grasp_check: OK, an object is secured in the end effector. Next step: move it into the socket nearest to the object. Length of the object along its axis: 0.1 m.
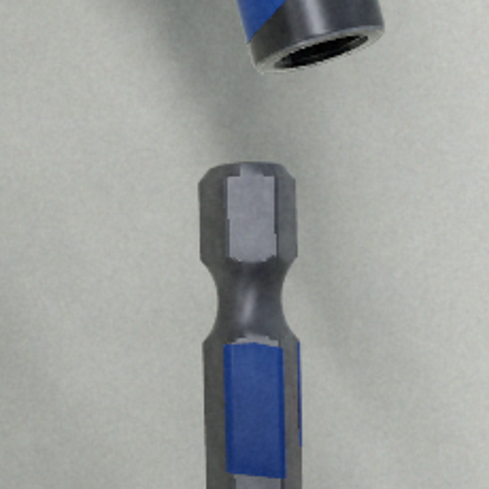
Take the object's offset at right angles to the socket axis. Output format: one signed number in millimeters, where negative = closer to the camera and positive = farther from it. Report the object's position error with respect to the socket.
-7
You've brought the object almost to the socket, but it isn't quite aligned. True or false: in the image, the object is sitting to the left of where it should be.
True
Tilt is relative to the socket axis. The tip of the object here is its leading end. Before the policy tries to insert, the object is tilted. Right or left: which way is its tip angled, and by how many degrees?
Right, 13 degrees
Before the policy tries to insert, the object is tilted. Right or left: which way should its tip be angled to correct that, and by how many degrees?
Left, 13 degrees
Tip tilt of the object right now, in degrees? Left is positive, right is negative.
-13°
